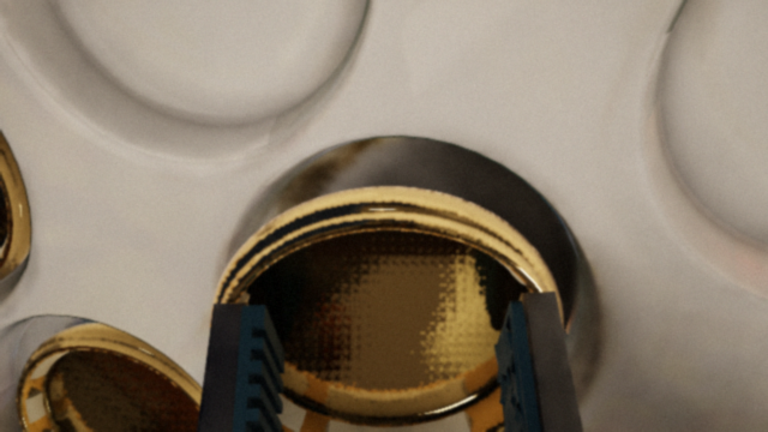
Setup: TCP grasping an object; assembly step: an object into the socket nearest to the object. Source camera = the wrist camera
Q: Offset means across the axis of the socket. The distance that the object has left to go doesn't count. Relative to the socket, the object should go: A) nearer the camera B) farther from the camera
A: B
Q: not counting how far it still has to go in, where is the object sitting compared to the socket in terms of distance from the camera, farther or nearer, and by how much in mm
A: nearer, 8 mm
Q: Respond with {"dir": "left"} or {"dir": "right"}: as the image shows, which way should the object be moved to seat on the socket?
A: {"dir": "right"}
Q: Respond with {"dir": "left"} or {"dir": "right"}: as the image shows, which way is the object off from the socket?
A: {"dir": "left"}
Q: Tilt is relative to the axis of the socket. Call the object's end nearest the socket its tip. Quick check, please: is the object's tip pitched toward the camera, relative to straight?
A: Yes
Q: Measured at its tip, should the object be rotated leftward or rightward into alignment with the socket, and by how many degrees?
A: Rightward, 15°
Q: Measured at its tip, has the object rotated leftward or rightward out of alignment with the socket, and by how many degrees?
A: Leftward, 15°
